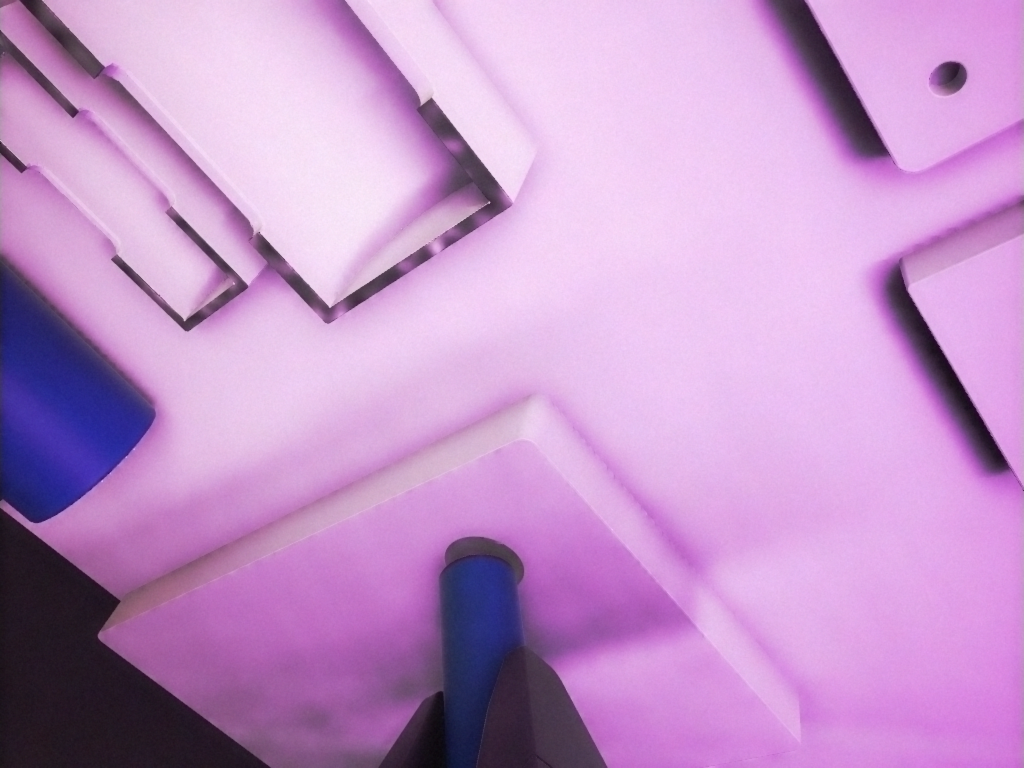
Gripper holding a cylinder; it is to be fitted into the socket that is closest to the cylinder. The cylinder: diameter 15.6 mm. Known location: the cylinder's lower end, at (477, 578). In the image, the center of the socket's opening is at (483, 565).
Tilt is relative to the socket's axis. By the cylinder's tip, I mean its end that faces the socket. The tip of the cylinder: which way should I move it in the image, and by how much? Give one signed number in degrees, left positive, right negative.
-17°

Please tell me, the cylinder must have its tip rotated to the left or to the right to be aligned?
To the right.

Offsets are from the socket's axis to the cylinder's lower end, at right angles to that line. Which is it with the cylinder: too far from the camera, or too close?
Too close to the camera, 2.9 mm.

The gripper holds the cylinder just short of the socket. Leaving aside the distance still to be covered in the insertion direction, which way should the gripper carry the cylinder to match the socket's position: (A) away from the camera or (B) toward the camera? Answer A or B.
A
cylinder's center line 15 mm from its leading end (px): (482, 641)
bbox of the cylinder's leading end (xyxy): [438, 552, 515, 603]
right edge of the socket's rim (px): (522, 577)
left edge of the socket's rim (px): (445, 553)
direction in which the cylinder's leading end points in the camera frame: [-0.10, -0.61, 0.79]
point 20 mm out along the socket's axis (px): (459, 645)
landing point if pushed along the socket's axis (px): (483, 556)
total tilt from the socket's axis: 18 degrees
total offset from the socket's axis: 2.9 mm
